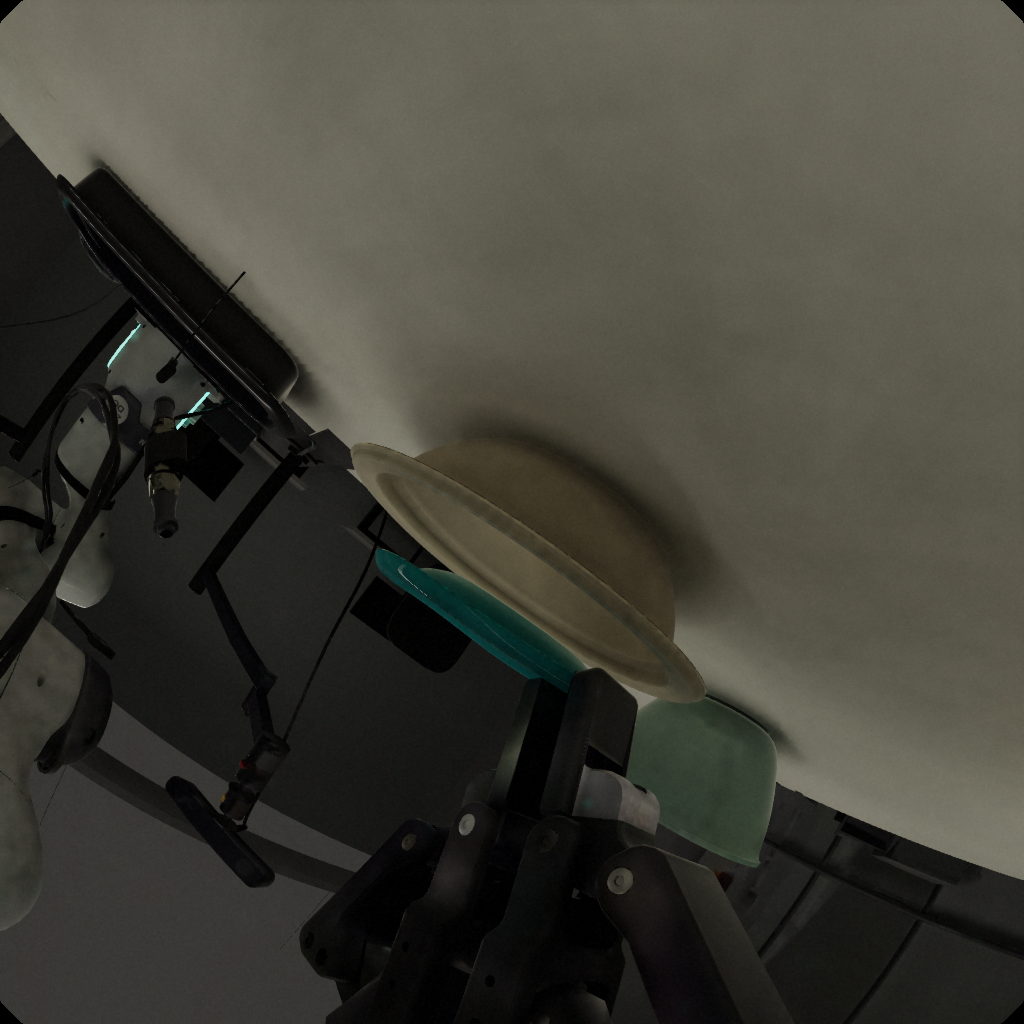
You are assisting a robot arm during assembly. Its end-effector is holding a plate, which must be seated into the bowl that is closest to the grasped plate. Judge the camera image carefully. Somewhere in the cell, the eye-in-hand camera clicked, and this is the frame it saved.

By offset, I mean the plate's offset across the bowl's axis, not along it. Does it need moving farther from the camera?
Yes.
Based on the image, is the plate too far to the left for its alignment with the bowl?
No
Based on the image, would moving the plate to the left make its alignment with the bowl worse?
No
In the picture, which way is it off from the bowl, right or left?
right
